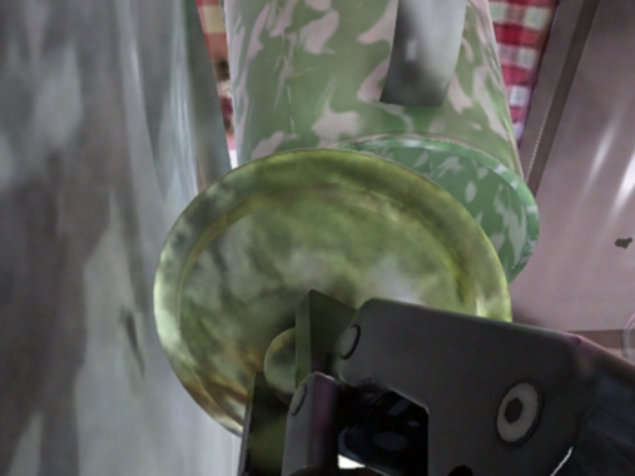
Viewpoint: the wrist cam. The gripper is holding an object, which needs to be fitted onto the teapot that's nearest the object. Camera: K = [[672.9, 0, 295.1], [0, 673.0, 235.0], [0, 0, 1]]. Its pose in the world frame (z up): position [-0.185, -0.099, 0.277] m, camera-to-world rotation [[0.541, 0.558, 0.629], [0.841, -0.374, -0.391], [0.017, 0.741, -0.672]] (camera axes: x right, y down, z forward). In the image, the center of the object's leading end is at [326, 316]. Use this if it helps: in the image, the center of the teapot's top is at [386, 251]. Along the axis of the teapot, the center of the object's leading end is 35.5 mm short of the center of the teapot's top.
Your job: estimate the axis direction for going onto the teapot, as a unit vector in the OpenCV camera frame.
[-0.02, -0.74, 0.67]

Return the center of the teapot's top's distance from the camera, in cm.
22.3 cm

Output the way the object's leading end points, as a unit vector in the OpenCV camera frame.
[0.16, -0.32, 0.93]

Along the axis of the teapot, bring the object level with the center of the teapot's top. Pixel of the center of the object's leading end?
[320, 223]

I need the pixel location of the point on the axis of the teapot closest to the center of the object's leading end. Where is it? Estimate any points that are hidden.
[399, 342]

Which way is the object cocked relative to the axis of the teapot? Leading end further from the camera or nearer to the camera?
further

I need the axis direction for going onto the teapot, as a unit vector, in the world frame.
[0.00, 0.00, -1.00]

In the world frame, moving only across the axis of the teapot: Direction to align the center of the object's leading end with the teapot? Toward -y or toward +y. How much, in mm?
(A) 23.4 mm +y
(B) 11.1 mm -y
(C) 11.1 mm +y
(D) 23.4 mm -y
C

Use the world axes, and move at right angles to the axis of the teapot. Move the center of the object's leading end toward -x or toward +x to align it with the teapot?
+x

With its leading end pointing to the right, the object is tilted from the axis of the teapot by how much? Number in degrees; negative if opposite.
6.5

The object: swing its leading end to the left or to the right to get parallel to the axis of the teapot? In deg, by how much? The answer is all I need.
6.5° left

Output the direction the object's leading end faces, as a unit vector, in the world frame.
[0.49, -0.11, -0.86]

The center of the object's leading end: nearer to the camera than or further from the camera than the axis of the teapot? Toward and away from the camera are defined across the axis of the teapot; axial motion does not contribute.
nearer

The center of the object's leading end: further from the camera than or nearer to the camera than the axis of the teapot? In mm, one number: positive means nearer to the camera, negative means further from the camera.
16.5

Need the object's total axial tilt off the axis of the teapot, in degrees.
30.3
